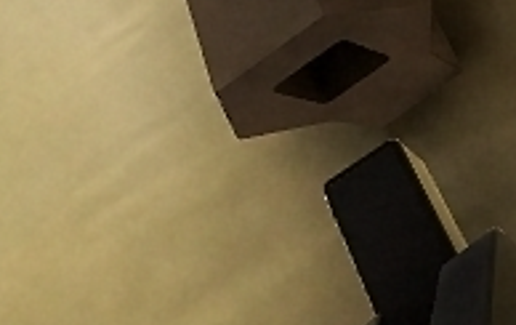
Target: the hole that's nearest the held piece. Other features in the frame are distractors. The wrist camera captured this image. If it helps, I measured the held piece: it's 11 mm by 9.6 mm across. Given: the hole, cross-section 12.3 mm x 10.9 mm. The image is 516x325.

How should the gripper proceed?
Swing the held piece's back end 3.4° left and 3.8° farther from the camera, pivoting on its leading end. Turn it 13.3° counterclockwise, as seen from its back end. Then guide it straight in.
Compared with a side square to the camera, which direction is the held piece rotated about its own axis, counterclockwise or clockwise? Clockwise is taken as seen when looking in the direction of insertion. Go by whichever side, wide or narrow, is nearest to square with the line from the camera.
counterclockwise
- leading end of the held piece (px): (372, 169)
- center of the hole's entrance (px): (333, 73)
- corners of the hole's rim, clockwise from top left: (268, 91), (342, 38), (393, 57), (326, 104)
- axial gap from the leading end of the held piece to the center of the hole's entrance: 1.22 cm
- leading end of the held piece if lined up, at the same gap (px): (372, 169)
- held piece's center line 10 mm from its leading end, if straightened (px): (408, 259)
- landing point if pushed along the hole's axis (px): (333, 74)
